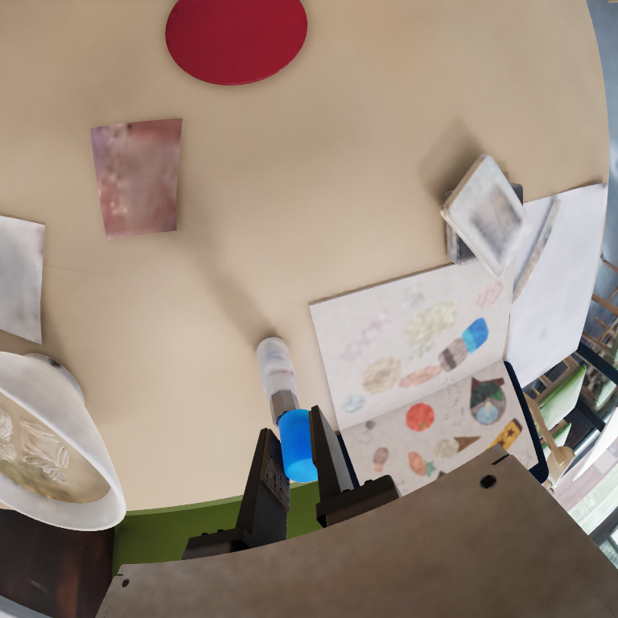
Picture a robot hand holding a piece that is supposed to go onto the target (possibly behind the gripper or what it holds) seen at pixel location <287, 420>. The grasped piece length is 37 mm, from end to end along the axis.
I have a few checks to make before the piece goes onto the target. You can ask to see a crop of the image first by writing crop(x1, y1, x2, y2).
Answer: crop(240, 370, 370, 500)
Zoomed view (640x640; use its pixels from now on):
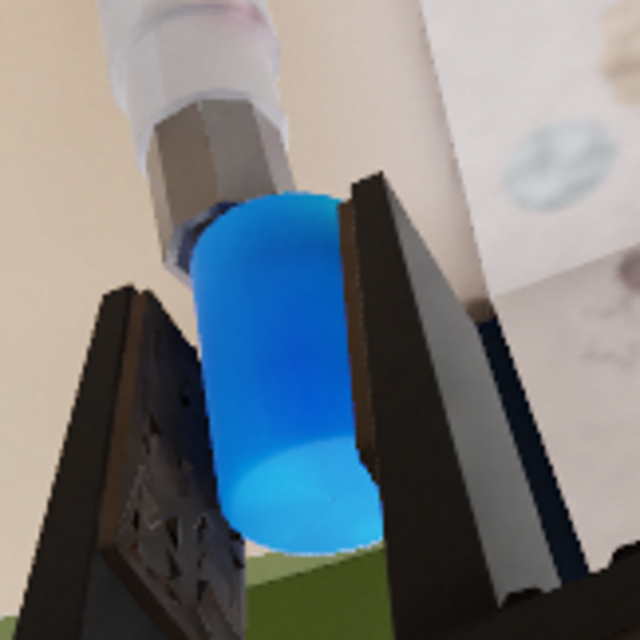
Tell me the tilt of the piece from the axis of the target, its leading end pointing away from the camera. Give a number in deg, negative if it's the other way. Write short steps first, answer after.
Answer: If it were straight, the piece would be seen about 49° from end-on
It's seen about 46° from end-on
Its back end leans 49 - 46 = 3° toward the camera, so its leading end points away from the camera
Answer: 3
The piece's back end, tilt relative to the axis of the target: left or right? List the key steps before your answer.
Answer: Leading end at (286, 260)
30 mm back along its center line: (323, 448)
If it were straight, that would be at (339, 453)
The difference has a component of 14.4 px left
At about 9.07 px/mm, that's 14.4 / 9.07 = 1.6 mm
Its back end leans asin(1.6 / 30) = 3° that way, so its leading end points right
Answer: Left
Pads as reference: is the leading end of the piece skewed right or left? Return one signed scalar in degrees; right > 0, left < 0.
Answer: 0
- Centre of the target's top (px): (236, 249)
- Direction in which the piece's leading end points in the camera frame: [-0.16, -0.41, 0.90]
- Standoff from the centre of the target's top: 5.0 mm
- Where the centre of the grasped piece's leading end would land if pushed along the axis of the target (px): (278, 231)
